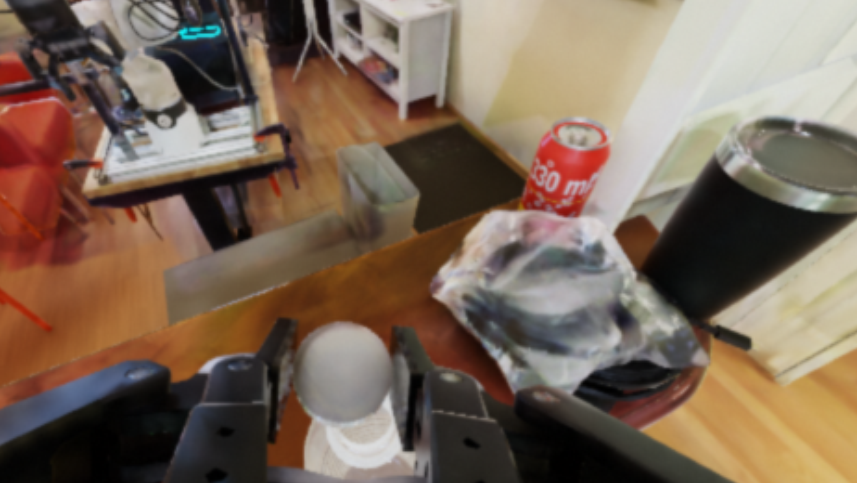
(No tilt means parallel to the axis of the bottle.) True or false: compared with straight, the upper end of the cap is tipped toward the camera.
True

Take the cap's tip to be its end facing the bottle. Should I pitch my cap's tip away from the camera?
No.

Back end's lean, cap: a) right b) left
a

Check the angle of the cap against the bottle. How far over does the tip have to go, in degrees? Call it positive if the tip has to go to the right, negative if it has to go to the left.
+4.2°

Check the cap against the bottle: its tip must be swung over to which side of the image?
Right

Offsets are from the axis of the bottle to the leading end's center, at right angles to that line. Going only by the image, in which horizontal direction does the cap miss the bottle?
Leftward

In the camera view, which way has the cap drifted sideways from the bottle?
To the left

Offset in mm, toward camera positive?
-3 mm

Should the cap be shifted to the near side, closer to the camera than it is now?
Yes
